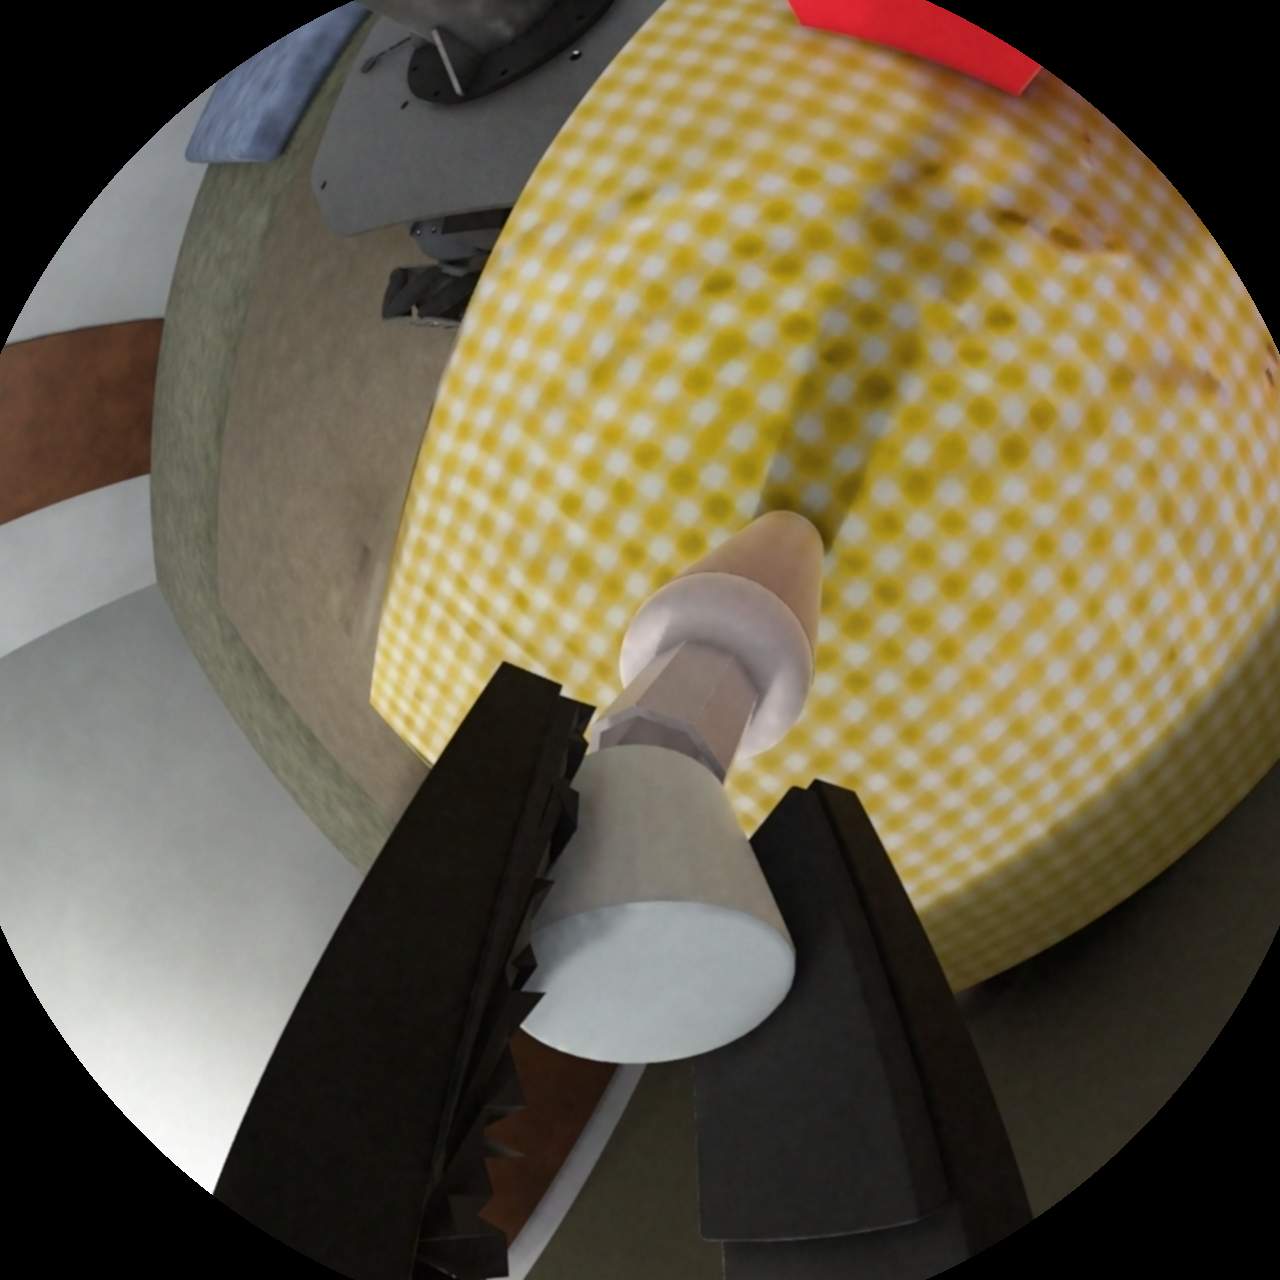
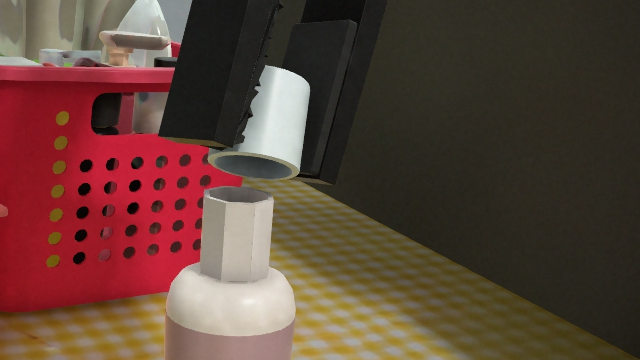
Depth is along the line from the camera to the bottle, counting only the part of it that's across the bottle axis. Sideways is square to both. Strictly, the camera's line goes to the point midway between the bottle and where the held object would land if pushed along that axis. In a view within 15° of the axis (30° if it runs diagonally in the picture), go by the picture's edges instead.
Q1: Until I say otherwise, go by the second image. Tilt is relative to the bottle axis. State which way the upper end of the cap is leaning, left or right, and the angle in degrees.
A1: Right, 4 degrees
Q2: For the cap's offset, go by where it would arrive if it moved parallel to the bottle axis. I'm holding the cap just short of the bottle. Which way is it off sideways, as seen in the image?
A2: Right.
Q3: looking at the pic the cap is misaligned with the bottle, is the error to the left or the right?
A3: to the right
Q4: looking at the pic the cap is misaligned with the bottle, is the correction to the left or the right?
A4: to the left
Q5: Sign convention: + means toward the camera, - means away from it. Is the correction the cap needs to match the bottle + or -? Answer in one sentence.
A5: The correction is -.
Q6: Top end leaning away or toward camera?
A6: away
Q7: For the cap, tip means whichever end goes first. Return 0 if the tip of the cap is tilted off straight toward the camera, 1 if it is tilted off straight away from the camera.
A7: 0
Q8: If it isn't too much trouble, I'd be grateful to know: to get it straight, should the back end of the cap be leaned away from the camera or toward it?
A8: Toward
